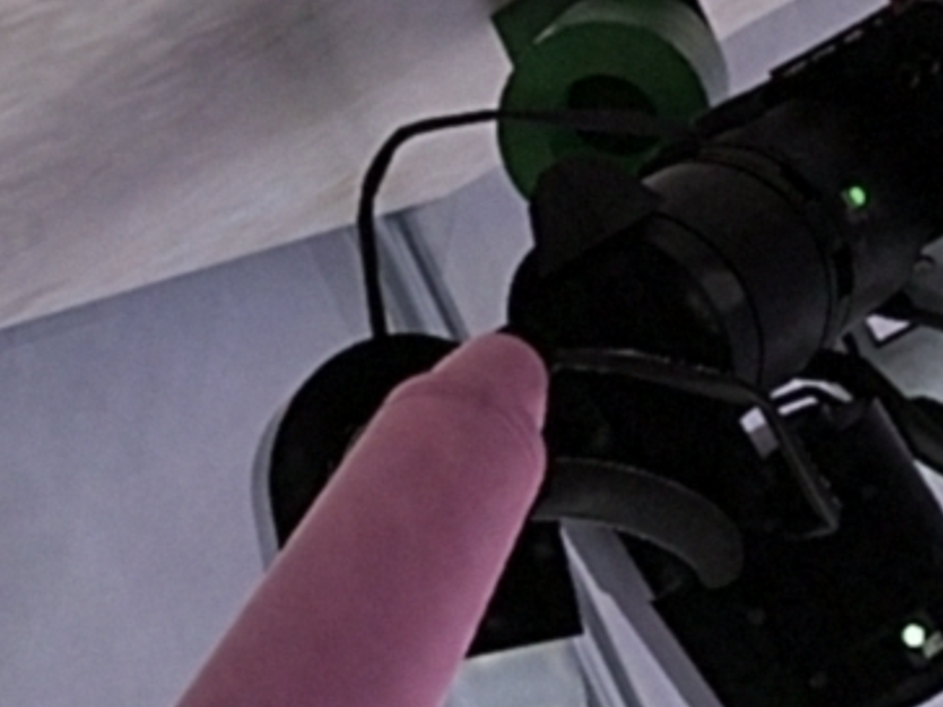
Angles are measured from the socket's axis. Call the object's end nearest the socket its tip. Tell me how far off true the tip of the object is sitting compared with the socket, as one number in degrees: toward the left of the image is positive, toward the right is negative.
-4°
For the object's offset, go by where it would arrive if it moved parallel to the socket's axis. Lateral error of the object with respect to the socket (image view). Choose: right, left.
Right
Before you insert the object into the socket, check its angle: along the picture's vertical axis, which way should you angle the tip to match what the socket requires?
Down
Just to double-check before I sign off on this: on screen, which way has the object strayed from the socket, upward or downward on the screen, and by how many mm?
Upward, 4.5 mm
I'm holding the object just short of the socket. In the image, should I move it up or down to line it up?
down
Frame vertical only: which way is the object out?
Toward the top
